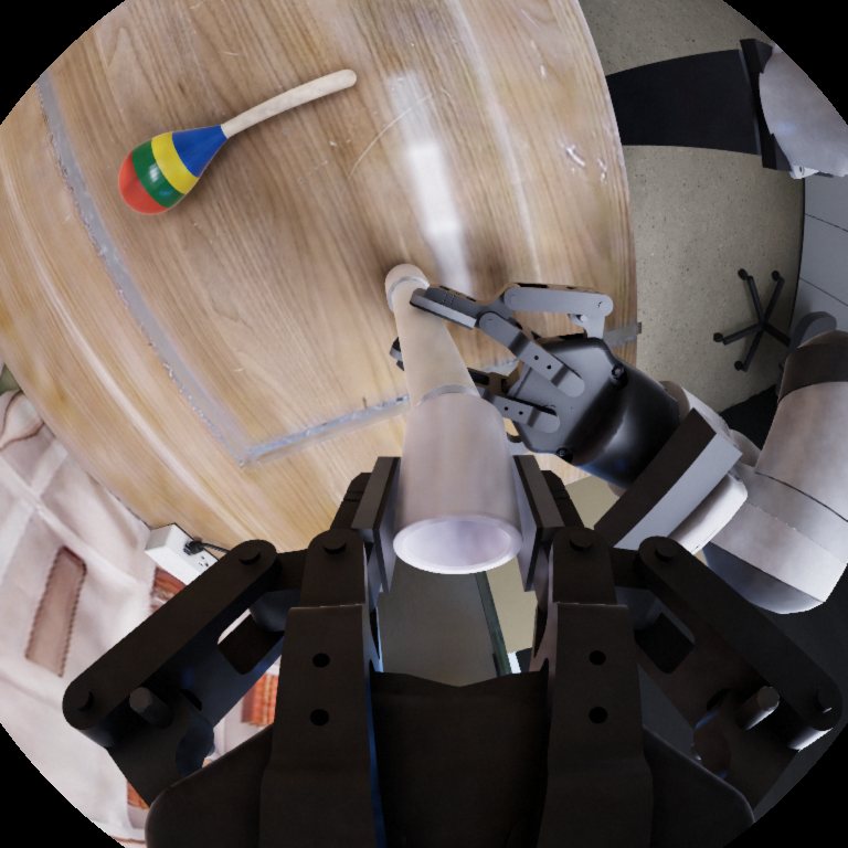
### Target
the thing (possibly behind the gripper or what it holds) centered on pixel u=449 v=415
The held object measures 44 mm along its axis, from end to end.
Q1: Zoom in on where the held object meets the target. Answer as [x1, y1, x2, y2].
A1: [260, 290, 560, 590]
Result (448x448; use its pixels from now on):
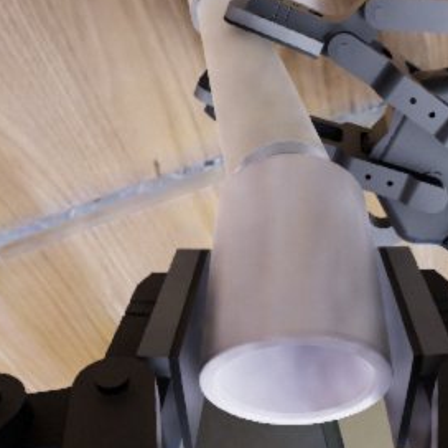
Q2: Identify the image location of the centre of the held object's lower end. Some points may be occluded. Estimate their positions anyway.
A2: [291, 211]
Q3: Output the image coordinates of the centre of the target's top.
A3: [283, 187]
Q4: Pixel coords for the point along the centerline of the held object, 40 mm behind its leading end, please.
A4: [295, 369]
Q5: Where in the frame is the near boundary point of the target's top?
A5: [269, 144]
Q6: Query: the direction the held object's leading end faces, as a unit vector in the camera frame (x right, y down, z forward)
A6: [0.04, -0.68, 0.73]
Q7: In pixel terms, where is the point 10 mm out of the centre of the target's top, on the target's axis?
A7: [291, 213]
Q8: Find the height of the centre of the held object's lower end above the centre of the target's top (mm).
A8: 13 mm
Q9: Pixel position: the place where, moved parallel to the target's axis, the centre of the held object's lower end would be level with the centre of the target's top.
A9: [281, 178]
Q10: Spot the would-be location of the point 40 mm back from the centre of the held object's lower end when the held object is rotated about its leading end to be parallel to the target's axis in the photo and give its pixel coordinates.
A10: [335, 355]
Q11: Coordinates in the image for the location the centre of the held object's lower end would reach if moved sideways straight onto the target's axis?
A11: [293, 221]
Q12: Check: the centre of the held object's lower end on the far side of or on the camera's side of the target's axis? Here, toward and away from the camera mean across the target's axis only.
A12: Camera's side
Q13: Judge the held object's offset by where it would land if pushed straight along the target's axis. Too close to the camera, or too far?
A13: Too close.
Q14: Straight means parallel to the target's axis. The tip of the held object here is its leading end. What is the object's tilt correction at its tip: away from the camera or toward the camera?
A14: The tip needs 2.3° away from the camera.
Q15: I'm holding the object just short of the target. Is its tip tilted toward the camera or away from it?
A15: Toward the camera.
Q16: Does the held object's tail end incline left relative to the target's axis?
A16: Yes
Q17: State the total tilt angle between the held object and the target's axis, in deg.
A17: 10.9 deg
